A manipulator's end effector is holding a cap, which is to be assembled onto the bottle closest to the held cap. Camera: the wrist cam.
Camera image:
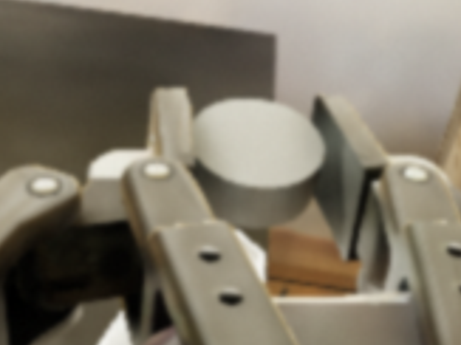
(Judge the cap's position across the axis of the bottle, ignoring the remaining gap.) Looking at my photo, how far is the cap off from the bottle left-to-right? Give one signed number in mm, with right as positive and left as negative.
+4 mm
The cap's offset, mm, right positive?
4 mm
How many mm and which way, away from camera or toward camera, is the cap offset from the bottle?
6 mm away from the camera.
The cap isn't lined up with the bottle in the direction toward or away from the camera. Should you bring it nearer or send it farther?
Nearer
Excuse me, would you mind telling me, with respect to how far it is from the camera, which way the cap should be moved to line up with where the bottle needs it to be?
Nearer the camera
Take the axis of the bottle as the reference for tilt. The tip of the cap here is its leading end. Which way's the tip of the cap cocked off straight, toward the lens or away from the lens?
Away
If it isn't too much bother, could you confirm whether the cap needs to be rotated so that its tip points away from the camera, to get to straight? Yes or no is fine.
No
